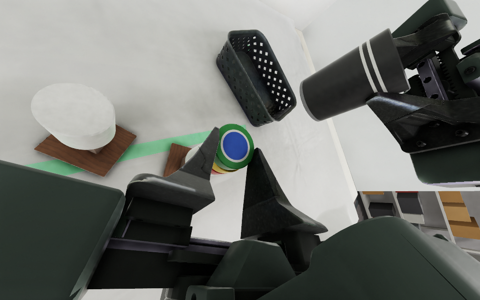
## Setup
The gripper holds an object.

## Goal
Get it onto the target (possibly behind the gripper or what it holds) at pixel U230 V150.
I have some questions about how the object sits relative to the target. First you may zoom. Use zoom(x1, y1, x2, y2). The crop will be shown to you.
zoom(170, 100, 270, 200)
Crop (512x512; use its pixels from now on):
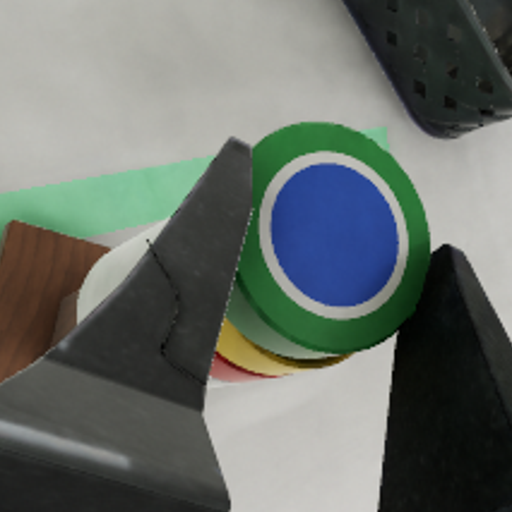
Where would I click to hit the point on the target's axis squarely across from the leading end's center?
(315, 257)
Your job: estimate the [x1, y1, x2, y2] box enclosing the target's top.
[211, 158, 388, 368]
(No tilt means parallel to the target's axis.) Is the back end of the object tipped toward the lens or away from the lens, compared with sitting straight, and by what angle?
Toward the lens, 7°
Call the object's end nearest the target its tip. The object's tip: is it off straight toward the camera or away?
Away, by 7°.
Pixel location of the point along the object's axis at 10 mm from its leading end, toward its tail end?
(328, 237)
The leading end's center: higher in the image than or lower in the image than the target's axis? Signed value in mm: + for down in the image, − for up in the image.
-2.5
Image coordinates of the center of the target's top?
(307, 261)
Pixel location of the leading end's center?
(302, 248)
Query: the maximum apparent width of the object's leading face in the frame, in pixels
220 px
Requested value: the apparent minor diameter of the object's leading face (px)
192 px
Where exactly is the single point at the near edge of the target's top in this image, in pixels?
(217, 295)
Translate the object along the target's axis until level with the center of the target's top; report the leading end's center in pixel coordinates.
(293, 251)
